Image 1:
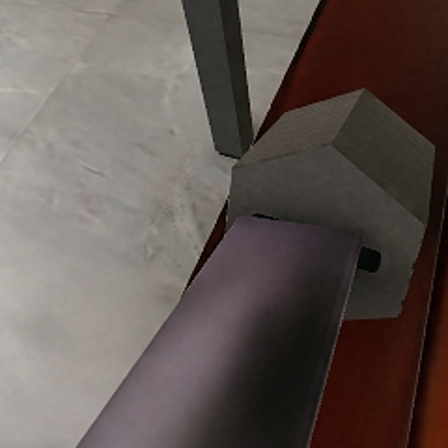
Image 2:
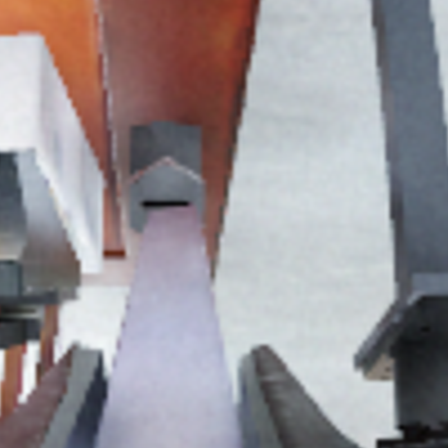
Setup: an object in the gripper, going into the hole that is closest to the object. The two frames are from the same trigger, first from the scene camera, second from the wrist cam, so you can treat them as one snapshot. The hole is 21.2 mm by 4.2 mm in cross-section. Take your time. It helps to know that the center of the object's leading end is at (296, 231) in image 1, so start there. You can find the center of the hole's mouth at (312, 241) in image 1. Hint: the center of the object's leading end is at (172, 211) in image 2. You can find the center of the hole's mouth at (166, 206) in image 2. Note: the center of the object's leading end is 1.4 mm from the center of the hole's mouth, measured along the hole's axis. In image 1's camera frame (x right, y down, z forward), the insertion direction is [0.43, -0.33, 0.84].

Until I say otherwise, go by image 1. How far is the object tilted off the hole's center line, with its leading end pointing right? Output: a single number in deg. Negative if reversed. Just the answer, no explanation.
-1

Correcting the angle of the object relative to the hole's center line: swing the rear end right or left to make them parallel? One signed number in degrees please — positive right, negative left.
-1

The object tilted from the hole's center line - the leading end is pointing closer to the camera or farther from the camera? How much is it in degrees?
closer, 1°

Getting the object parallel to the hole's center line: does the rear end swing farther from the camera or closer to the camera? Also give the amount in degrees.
closer, 1°

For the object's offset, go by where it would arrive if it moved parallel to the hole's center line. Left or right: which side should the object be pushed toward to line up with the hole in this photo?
right

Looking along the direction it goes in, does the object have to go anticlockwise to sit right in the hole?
No

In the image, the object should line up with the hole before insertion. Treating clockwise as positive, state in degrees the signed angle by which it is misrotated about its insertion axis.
-11°

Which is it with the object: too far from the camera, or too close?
Too close to the camera, 1.4 mm.

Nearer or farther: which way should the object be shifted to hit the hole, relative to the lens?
Farther
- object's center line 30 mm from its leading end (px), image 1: (224, 380)
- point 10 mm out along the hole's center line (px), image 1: (295, 278)
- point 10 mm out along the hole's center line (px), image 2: (166, 209)
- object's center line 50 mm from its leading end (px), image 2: (172, 226)
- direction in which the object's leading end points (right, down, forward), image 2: [0.04, -0.21, 0.98]
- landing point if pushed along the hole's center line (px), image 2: (172, 211)
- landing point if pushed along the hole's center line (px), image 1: (299, 226)
